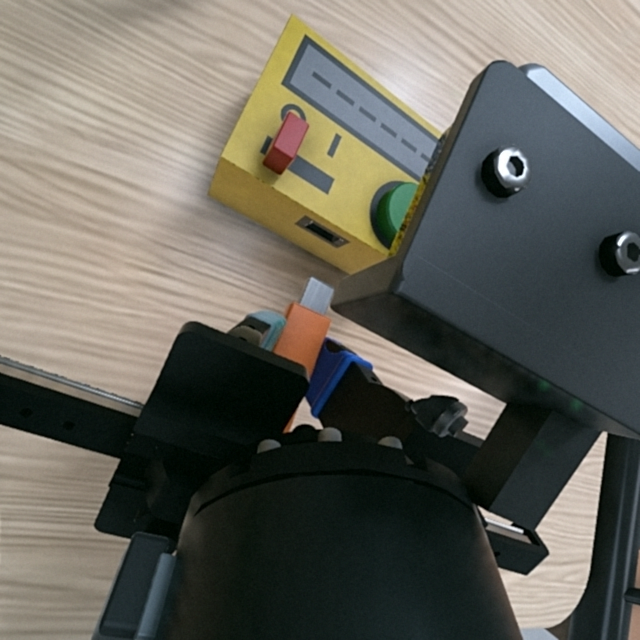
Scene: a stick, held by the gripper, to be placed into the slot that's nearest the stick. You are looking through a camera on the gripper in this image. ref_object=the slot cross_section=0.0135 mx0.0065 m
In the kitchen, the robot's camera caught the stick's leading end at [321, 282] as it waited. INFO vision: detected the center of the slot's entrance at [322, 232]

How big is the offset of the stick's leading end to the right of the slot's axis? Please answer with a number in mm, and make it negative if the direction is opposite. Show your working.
Leading end at [321, 282], slot at [322, 232]
Gap along the axis ≈ 21.9 mm
Pushed straight in, it lands at [339, 239]
Its miss has a component of 18.3 px right
Scale that way ≈ 2.19 px/mm
Offset = 18.3 / 2.19 = 8.4 mm
So: 8.4
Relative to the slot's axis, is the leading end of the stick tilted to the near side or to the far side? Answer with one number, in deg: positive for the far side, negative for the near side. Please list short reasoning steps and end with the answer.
If it were straight, the stick would be seen about 75° from end-on
It's seen about 74° from end-on
Its tail end leans 75 - 74 = 1° to the near side, so its leading end points to the far side
So: 1
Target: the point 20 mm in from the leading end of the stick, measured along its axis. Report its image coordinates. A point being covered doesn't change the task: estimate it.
[305, 323]
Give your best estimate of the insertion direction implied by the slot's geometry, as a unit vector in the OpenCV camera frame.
[0.37, -0.91, 0.17]
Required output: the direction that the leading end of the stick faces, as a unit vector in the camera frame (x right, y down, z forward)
[0.36, -0.92, 0.18]
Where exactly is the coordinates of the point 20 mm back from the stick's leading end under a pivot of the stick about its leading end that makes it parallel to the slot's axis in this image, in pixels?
[304, 323]
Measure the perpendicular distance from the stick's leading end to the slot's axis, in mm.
8.4
